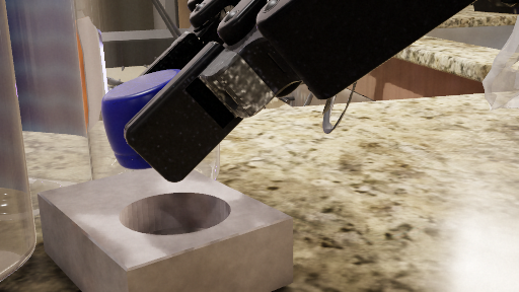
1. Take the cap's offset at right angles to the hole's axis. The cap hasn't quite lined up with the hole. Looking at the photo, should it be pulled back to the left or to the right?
It should be pulled back to the right.

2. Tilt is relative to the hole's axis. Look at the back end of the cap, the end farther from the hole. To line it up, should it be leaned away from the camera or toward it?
Away

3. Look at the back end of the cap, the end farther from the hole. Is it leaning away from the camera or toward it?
Toward it

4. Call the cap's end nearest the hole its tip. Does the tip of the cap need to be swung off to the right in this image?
No.

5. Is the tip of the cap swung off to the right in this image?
Yes.
